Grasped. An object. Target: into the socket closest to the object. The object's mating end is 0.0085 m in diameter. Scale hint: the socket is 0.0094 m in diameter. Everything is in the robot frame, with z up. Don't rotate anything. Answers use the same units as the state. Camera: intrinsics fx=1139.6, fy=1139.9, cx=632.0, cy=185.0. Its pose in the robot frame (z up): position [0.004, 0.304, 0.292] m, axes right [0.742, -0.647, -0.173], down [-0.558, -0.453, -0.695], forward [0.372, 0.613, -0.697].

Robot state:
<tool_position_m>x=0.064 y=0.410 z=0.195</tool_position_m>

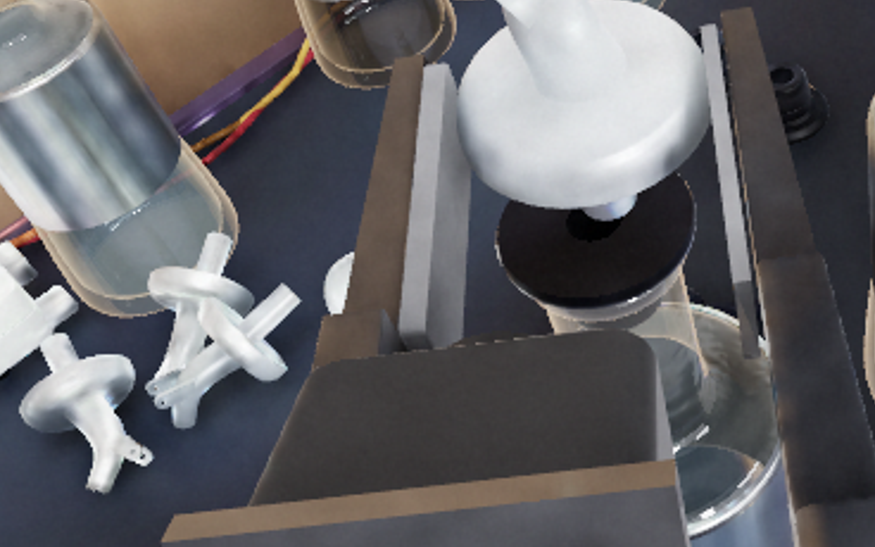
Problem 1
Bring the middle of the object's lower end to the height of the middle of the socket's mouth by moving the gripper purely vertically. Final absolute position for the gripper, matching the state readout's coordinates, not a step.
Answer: x=0.064 y=0.410 z=0.182
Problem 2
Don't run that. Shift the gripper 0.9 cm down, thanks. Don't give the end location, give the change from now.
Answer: x=0.000 y=0.000 z=-0.009
